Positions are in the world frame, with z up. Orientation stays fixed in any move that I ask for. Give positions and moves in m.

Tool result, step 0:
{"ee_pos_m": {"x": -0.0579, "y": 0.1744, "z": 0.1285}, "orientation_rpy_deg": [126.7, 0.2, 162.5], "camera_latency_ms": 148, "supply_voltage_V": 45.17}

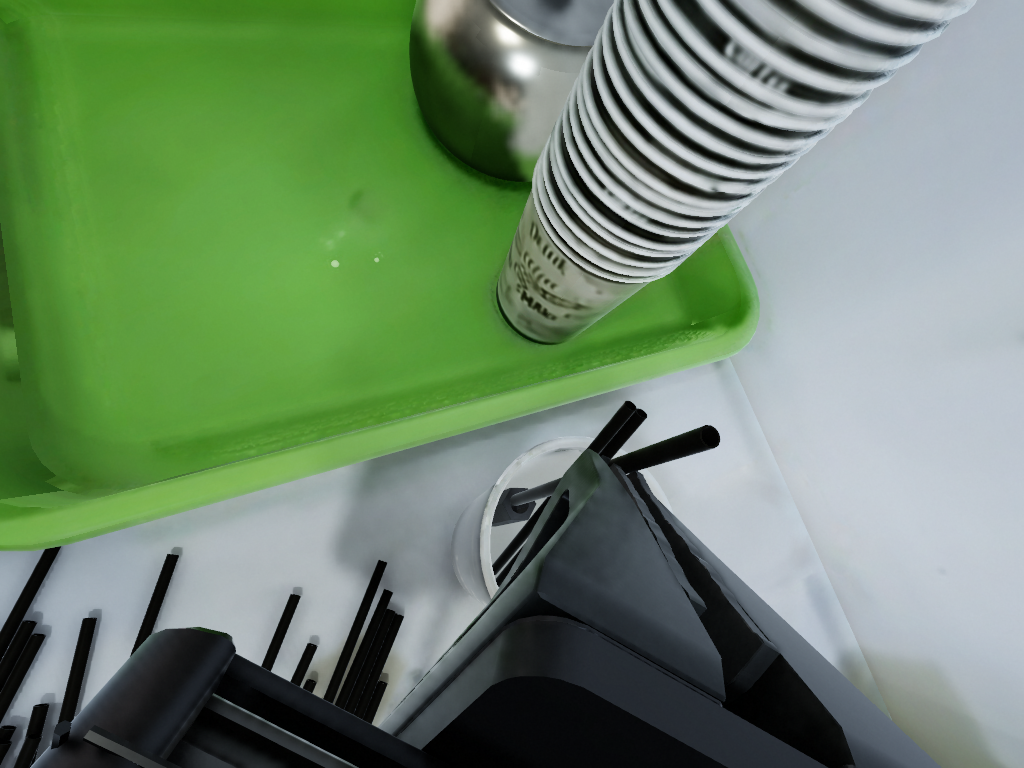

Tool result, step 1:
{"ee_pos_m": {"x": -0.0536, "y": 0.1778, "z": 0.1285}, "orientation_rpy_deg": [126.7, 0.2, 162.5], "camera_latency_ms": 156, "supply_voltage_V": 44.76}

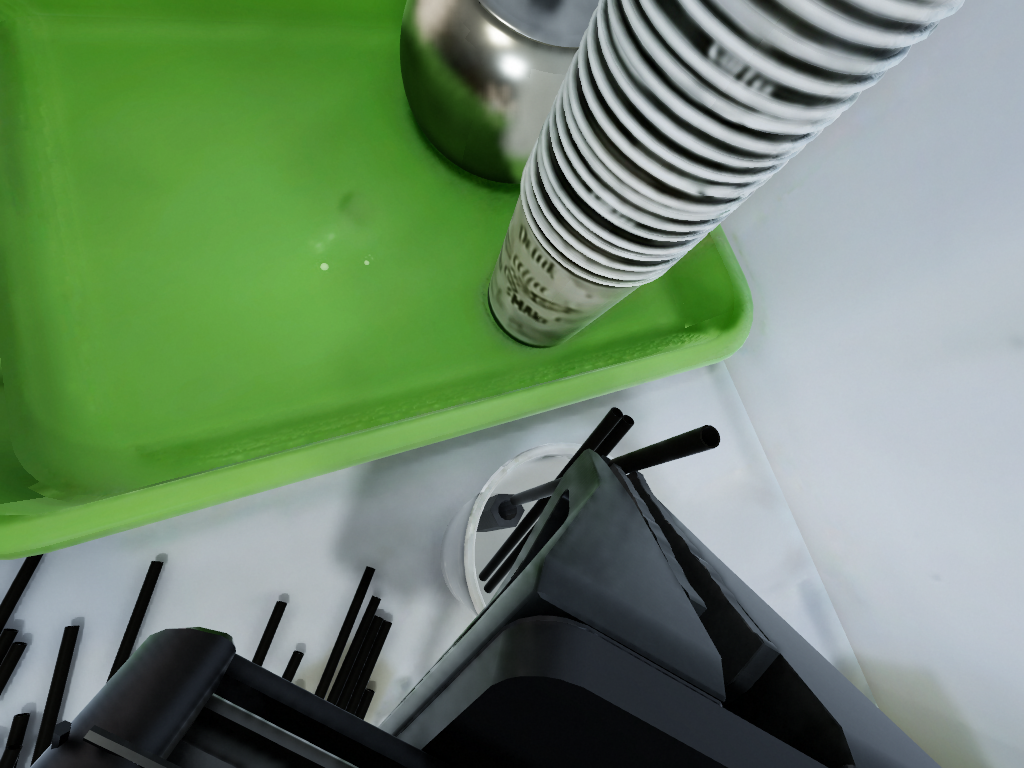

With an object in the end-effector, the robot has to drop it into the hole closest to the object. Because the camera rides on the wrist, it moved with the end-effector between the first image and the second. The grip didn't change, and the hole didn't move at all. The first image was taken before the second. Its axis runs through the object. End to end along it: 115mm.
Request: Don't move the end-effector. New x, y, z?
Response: {"x": -0.0536, "y": 0.1778, "z": 0.1285}
